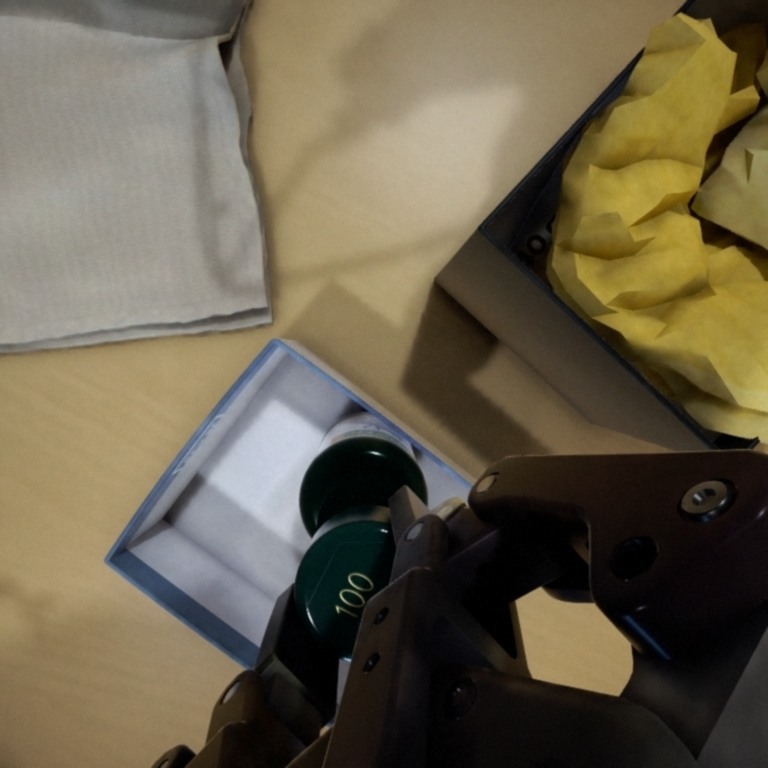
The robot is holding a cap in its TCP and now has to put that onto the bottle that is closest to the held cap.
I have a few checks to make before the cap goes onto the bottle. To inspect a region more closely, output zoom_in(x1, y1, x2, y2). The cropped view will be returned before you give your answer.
zoom_in(260, 480, 500, 720)
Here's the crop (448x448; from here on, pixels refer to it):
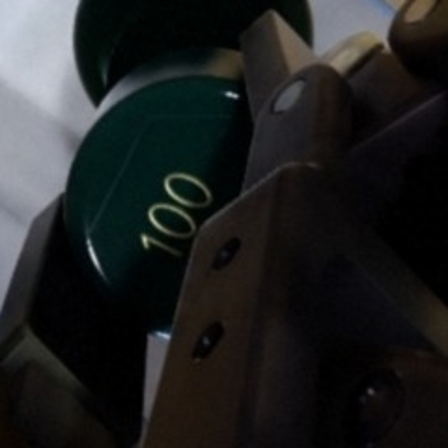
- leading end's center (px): (204, 165)
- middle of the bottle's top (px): (192, 84)
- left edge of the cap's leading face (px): (84, 161)
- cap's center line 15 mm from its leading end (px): (200, 207)
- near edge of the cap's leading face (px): (207, 45)
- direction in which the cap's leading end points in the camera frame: [0.02, -0.04, 1.00]
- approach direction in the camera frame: [-0.03, -0.07, 1.00]
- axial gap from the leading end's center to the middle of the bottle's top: 16 mm
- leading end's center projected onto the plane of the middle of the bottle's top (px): (204, 125)

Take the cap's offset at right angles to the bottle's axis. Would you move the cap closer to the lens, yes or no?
Yes

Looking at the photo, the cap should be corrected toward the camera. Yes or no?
Yes

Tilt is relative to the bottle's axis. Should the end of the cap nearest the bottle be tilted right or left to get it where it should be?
left

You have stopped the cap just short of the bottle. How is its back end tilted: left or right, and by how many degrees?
Left, 3°

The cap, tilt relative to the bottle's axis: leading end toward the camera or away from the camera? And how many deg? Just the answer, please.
away, 2°

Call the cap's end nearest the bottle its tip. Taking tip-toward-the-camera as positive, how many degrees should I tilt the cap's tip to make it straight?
2 degrees
